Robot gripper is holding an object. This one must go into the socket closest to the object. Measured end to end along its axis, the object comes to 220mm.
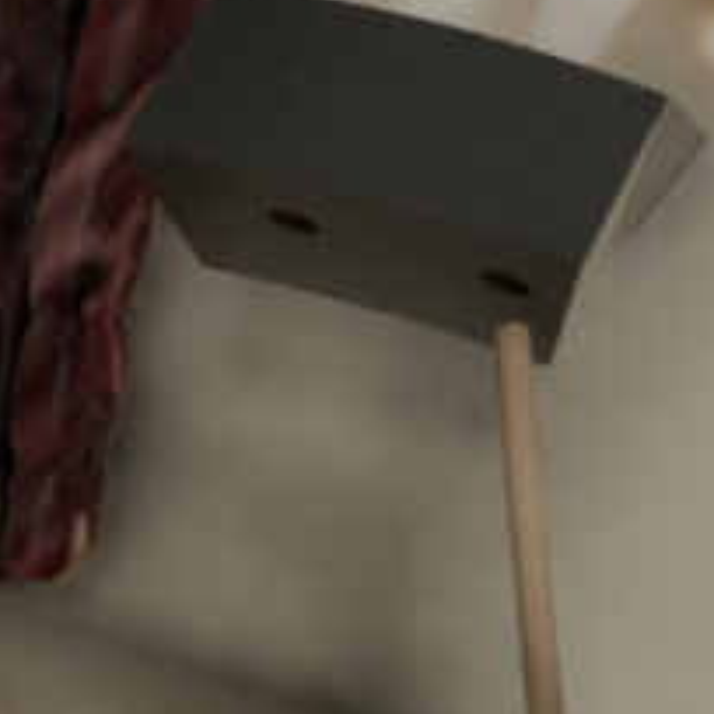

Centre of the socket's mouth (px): (506, 283)
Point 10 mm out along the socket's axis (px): (470, 359)
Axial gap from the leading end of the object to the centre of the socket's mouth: 2.5 mm
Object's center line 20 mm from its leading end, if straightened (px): (444, 478)
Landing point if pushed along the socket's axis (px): (518, 309)

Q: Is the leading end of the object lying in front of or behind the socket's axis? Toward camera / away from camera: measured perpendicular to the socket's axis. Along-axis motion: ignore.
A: Behind

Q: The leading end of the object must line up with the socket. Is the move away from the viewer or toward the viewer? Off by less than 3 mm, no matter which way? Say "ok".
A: Toward

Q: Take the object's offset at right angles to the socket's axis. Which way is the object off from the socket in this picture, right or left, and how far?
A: Right, 2.6 mm

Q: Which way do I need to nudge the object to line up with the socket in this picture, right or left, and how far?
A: Left, 2.6 mm

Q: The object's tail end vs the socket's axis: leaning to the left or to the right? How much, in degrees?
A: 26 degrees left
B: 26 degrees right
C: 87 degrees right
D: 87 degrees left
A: B
